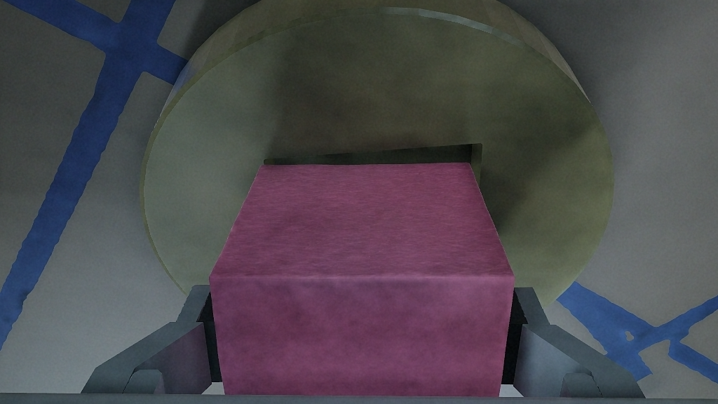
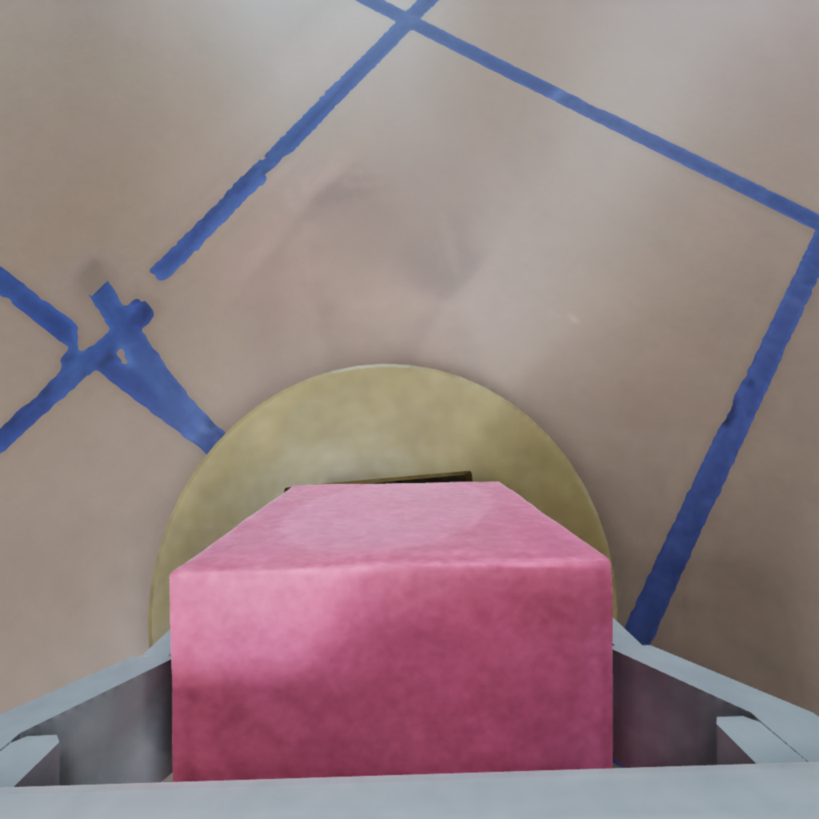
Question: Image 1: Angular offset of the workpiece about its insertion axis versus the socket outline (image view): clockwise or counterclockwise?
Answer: clockwise
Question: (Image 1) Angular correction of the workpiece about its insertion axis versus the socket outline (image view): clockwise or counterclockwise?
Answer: counterclockwise
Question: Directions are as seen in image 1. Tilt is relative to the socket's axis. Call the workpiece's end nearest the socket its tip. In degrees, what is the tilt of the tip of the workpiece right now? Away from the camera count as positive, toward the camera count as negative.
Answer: +15°
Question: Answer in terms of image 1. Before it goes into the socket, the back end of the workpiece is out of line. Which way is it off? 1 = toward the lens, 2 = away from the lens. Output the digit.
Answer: 1
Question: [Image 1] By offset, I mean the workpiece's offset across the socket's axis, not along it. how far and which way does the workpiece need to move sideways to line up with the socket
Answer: 4.2 mm right
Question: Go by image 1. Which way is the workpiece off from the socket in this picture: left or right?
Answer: left
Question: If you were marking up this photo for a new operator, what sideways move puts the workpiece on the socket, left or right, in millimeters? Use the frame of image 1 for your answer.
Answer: Right, 4.2 mm
